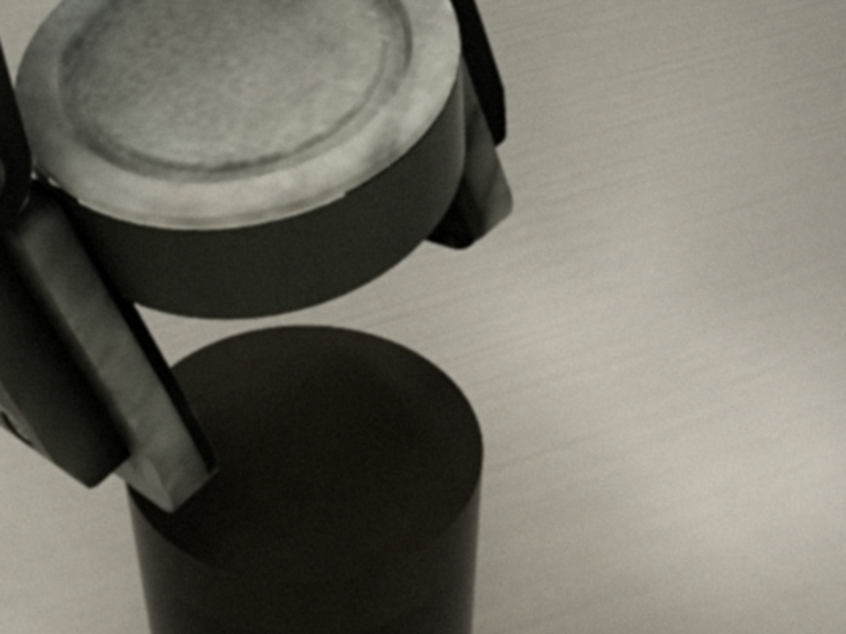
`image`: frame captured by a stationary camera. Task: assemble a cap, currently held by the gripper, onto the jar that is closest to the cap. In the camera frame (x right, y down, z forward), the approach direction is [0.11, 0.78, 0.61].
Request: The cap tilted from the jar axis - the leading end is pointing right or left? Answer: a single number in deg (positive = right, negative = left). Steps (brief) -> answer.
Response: Leading end at (250, 156)
10 mm back along its center line: (234, 78)
If it were straight, that would be at (243, 65)
The difference has a component of 9.8 px left
At about 10.91 px/mm, that's 9.8 / 10.91 = 0.9 mm
Its tail end leans asin(0.9 / 10) = 5° that way, so its leading end points right
Answer: 5
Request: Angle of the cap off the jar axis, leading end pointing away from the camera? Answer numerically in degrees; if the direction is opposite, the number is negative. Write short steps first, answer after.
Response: If it were straight, the cap would be seen about 57° from end-on
It's seen about 46° from end-on
Its tail end leans 57 - 46 = 11° closer to the camera, so its leading end points farther from the camera
Answer: 11
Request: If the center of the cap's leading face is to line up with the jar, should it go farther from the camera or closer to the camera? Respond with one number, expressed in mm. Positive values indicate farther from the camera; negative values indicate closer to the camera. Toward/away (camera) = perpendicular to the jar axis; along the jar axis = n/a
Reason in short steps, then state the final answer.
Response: Leading end at (250, 156), jar at (298, 440)
Gap along the axis ≈ 37.0 mm
Pushed straight on, it lands at (270, 430)
Its miss has a component of 11.5 px farther from the camera
Scale that way ≈ 6.25 px/mm
Offset = 11.5 / 6.25 = 1.8 mm
Answer: -1.8
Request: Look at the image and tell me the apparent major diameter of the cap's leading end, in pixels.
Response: 421
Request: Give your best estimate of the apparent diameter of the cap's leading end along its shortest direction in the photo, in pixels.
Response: 290
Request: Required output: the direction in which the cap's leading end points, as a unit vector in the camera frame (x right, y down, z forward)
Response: [0.20, 0.64, 0.74]
